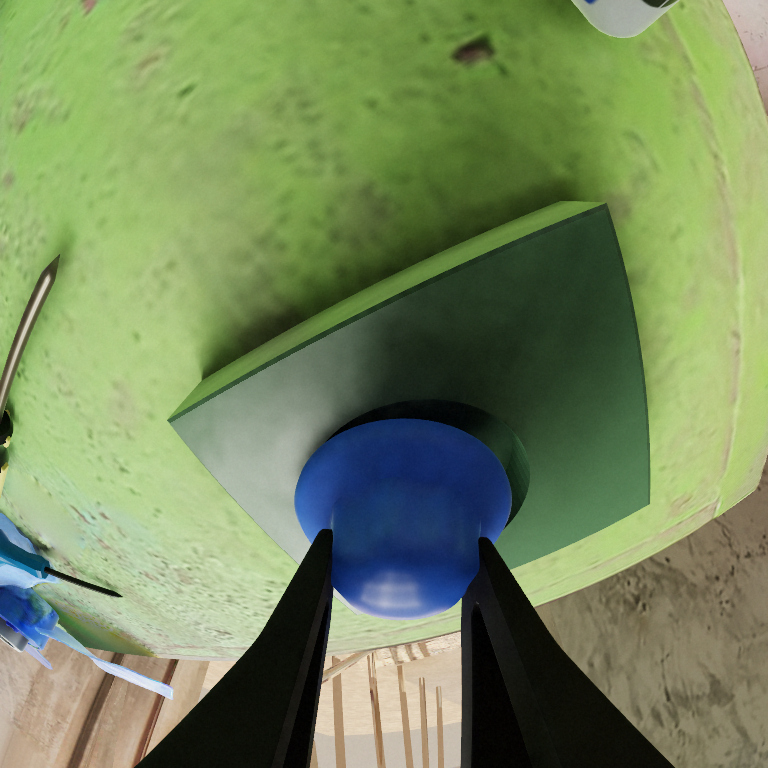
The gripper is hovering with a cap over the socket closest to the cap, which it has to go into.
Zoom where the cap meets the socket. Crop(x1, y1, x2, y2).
crop(160, 338, 590, 768)
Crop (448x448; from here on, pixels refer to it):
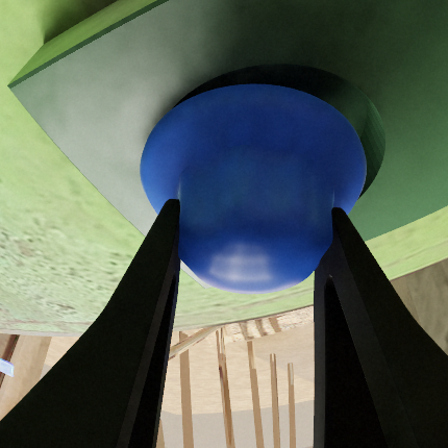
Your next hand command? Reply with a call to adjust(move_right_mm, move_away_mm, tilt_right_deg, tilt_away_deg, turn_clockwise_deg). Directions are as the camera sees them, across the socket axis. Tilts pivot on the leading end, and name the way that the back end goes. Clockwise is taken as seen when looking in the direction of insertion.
adjust(4.9, -0.7, 2, 0, 0)
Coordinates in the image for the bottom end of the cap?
(253, 178)
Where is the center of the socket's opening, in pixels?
(271, 167)
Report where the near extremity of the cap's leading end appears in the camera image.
(242, 84)
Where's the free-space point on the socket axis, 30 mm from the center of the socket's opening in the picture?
(283, 267)
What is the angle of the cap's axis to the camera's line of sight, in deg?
46°
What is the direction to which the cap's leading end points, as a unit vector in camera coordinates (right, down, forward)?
[0.04, -0.45, 0.89]
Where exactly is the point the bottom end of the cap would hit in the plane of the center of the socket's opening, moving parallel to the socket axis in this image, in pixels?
(252, 170)
